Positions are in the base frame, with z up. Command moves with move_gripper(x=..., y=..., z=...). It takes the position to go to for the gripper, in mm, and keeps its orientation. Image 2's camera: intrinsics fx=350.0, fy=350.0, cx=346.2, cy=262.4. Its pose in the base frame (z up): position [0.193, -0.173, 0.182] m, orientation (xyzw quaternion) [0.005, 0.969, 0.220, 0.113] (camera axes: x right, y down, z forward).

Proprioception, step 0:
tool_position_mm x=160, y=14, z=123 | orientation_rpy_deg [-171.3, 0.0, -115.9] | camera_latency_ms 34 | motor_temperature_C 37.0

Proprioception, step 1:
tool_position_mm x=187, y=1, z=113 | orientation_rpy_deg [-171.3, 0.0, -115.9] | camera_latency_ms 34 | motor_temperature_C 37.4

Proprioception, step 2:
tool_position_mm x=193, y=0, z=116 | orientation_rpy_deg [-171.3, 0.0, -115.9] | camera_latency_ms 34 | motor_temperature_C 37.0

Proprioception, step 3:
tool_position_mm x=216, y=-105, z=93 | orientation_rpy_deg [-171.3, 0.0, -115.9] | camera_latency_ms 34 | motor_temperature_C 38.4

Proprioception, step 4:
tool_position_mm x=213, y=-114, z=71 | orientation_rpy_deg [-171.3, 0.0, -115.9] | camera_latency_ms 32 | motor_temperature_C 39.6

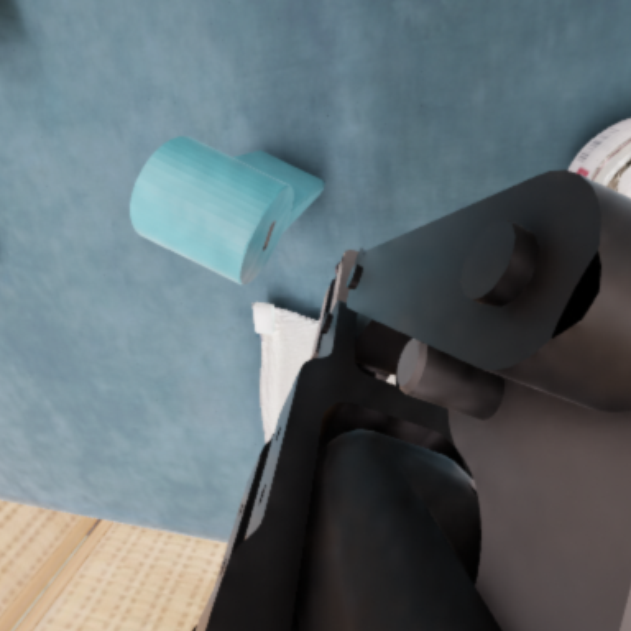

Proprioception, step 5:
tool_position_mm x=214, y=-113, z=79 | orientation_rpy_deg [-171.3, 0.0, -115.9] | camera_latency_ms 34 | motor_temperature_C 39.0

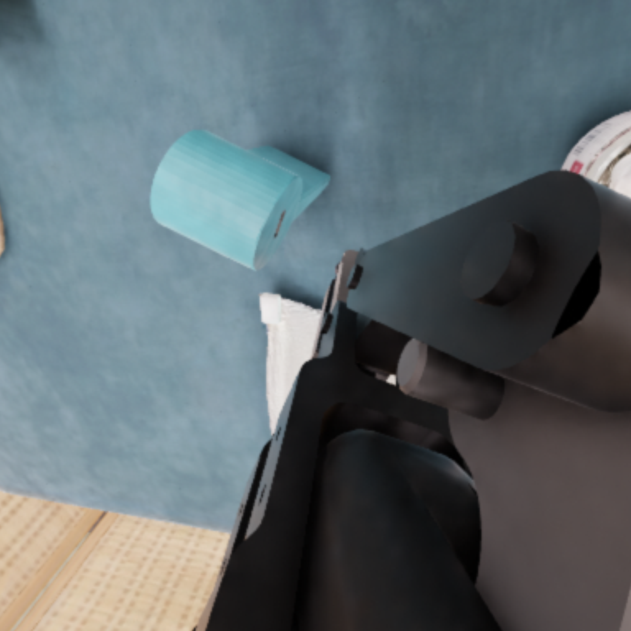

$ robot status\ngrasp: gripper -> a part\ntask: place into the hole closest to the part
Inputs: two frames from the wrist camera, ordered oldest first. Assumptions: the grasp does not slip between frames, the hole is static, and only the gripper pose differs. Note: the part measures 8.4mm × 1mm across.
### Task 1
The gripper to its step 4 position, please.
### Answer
move_gripper(x=213, y=-114, z=71)

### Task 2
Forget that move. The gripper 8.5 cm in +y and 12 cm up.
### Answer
move_gripper(x=214, y=-28, z=199)
